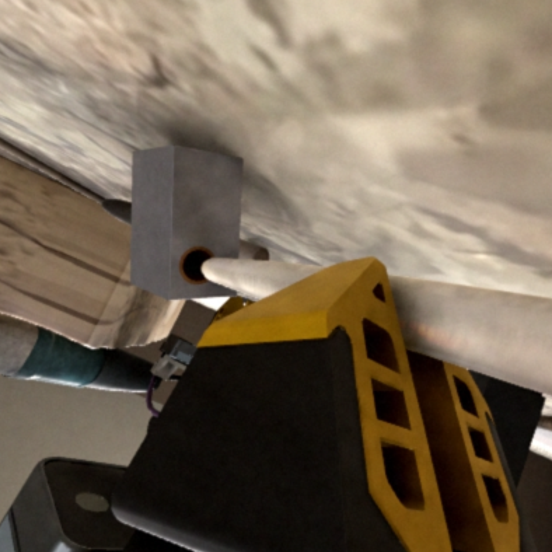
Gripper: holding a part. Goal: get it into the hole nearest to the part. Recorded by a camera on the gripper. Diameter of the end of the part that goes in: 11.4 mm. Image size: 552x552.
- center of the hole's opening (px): [198, 265]
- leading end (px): [208, 267]
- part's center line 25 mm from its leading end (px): [242, 275]
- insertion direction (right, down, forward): [-0.70, -0.15, 0.70]
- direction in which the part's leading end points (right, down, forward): [-0.72, -0.13, 0.68]
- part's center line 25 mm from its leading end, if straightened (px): [240, 276]
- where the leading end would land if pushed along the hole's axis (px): [208, 267]
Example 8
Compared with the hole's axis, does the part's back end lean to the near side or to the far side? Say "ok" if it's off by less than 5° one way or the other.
ok
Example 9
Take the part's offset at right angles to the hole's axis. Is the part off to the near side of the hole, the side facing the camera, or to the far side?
far
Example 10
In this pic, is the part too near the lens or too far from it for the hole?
Too far
